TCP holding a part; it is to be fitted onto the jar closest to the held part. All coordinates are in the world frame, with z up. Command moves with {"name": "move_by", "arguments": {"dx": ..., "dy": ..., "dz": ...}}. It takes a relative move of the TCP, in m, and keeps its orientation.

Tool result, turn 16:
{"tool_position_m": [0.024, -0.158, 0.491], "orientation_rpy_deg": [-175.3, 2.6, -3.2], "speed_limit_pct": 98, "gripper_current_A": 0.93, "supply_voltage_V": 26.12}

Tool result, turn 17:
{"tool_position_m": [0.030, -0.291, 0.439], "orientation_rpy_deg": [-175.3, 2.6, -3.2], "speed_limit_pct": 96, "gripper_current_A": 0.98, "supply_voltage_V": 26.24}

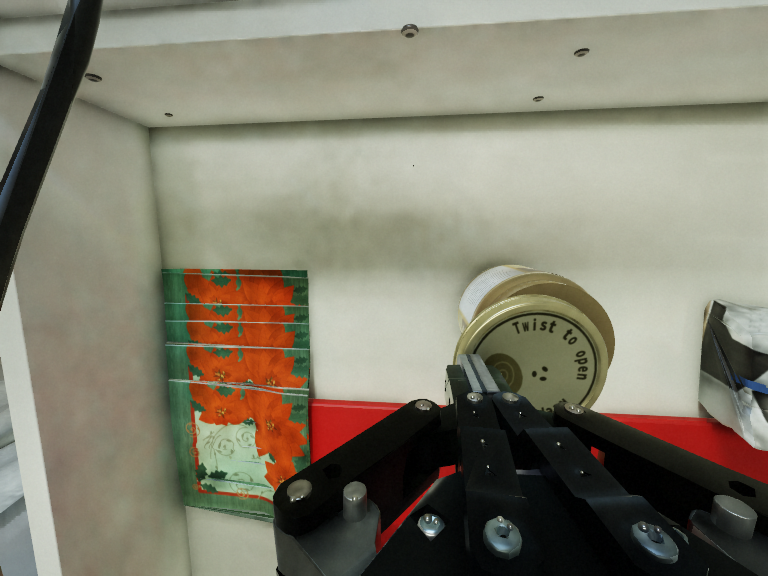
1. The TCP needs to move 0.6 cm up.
{"name": "move_by", "arguments": {"dx": 0.000, "dy": 0.000, "dz": 0.006}}
